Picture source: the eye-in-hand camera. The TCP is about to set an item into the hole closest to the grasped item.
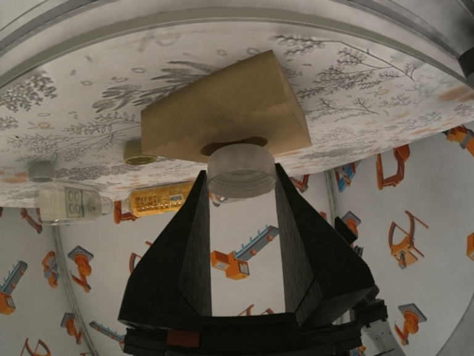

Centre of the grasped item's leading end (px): (241, 161)
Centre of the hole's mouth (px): (234, 147)
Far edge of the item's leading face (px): (242, 175)
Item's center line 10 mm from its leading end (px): (241, 176)
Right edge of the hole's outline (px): (267, 142)
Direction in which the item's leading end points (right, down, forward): [-0.04, -0.90, 0.43]
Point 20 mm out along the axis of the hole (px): (239, 180)
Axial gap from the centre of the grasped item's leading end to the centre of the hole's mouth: 8.8 mm
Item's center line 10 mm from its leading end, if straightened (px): (243, 177)
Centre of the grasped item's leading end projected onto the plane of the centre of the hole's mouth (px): (238, 147)
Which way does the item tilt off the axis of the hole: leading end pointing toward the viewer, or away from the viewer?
Away
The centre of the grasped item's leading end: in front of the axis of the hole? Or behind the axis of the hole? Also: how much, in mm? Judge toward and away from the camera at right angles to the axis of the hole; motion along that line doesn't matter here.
Can't tell exactly from this view: probably between 8.0 mm in front and 3.0 mm behind. A closer look or another angle would help.
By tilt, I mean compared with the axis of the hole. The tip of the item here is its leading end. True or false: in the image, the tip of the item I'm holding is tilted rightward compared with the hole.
True
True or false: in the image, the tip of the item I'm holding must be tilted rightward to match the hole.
False
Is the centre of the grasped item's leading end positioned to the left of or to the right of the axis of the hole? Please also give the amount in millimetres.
2.8 mm right
